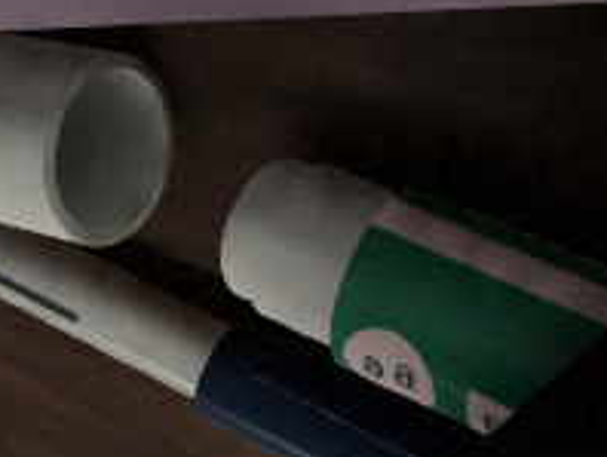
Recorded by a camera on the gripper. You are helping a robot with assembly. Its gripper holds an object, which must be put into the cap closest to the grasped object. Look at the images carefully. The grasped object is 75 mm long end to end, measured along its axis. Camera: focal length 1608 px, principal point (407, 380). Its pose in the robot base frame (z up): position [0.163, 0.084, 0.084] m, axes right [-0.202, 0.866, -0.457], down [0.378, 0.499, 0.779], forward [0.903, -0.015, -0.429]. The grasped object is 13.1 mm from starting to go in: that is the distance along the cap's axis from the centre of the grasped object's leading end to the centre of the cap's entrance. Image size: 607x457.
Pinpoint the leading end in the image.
(258, 223)
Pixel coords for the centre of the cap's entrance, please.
(113, 151)
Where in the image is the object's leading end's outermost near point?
(224, 218)
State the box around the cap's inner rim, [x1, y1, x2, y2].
[55, 68, 167, 233]
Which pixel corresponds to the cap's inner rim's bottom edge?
(96, 234)
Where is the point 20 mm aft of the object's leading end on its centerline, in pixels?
(429, 299)
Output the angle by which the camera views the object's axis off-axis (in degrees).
64.7
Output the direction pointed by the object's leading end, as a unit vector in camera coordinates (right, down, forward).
[-0.86, -0.40, 0.31]
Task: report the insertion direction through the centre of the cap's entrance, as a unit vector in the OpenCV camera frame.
[-0.85, -0.23, 0.47]
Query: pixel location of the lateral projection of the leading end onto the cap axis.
(217, 174)
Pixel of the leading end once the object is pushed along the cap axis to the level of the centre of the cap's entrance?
(157, 200)
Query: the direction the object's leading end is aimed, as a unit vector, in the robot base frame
[0.31, -0.95, -0.05]
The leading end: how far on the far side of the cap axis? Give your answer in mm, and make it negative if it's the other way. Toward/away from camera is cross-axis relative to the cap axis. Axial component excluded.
8.5
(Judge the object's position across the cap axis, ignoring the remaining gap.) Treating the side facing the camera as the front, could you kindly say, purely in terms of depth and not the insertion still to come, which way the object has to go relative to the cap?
Toward the front
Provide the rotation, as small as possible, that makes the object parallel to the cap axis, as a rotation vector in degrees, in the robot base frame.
[-3, -2, 13]
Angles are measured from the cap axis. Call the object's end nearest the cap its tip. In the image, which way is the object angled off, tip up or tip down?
Tip up
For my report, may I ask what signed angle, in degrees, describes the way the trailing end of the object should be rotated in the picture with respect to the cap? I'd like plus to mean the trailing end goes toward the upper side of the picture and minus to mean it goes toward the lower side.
+10.0°
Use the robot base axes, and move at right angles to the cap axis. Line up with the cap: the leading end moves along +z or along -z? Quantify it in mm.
1.7 mm +z
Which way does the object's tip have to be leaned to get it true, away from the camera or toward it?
Away
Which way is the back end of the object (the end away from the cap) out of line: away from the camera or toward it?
Away from the camera
